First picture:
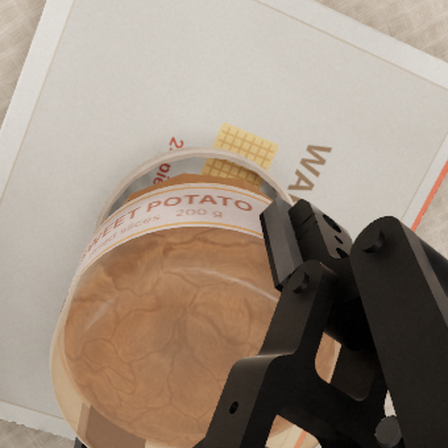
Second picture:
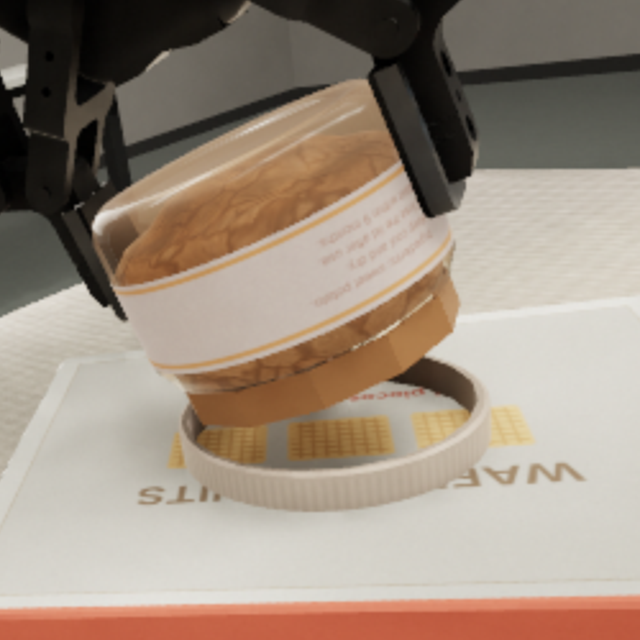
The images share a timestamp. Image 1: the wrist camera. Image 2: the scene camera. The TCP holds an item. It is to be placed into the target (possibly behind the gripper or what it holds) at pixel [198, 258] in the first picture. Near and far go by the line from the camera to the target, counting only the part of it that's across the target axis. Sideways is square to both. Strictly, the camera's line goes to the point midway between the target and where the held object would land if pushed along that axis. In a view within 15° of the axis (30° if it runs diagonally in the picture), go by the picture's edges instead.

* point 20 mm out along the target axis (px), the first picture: (205, 275)
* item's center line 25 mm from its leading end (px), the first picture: (198, 311)
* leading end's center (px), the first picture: (200, 270)
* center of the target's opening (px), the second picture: (325, 403)
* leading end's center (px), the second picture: (318, 356)
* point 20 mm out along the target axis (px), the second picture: (317, 337)
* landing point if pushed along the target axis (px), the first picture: (196, 258)

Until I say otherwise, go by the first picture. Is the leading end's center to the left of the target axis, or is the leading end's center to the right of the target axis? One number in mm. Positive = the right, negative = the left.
-1

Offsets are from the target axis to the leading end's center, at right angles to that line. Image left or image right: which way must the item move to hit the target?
Image right
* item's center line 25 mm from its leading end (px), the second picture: (282, 276)
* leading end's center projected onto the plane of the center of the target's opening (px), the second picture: (323, 401)

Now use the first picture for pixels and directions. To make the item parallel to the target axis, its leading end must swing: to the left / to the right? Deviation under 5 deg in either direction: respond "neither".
left

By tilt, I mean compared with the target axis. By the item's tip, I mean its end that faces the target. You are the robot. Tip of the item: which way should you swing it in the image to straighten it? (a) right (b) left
b

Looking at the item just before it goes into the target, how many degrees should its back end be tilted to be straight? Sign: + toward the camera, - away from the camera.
+10.3°
